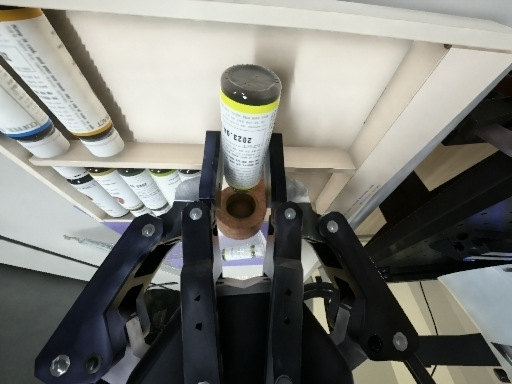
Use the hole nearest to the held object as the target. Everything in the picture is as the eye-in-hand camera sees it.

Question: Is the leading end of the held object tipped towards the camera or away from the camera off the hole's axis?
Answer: Away

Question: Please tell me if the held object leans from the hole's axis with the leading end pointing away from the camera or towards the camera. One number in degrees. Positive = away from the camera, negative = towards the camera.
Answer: 4

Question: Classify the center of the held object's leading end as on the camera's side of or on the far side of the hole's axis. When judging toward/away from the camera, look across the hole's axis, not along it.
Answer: Camera's side

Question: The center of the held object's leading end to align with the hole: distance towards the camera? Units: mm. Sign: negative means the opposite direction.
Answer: -4

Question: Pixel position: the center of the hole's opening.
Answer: (240, 204)

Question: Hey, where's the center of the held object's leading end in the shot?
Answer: (241, 183)

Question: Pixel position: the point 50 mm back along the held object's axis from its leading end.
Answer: (247, 122)

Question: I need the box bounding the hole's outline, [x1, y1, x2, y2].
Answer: [225, 192, 255, 218]

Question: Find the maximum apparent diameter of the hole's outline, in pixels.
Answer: 31 px

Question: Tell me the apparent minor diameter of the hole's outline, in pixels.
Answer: 26 px

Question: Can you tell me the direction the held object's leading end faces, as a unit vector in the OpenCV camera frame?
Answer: [-0.12, 0.52, 0.84]

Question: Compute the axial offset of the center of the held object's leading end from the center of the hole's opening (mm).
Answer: 34 mm

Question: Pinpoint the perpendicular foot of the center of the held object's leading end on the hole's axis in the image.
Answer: (242, 179)

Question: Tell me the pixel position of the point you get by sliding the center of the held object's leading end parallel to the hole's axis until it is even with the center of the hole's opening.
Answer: (240, 208)

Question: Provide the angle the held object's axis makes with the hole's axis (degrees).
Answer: 4°
